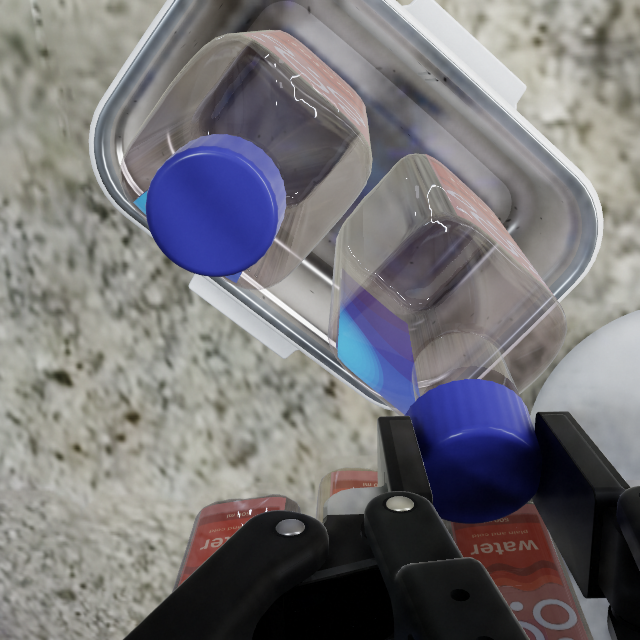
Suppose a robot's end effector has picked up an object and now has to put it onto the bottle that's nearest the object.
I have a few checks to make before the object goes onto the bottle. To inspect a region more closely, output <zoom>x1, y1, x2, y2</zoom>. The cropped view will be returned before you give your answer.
<zoom>360, 270, 600, 510</zoom>
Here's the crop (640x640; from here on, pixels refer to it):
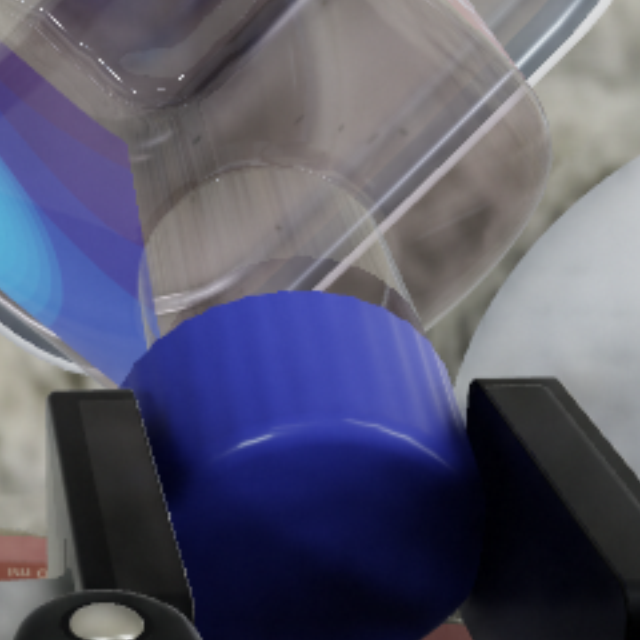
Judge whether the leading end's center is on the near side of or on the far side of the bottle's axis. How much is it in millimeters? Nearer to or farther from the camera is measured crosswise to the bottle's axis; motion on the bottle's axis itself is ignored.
0 mm
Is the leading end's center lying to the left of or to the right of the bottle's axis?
Left
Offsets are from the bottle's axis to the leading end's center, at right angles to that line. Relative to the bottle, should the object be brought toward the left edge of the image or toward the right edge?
It should be brought toward the right edge.
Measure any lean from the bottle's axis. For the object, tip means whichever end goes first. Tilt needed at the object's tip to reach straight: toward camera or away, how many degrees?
Away, 11.8°
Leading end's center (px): (279, 426)
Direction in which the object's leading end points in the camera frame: [0.00, -0.55, 0.84]
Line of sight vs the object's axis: 42.9°
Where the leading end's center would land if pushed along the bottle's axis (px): (270, 390)
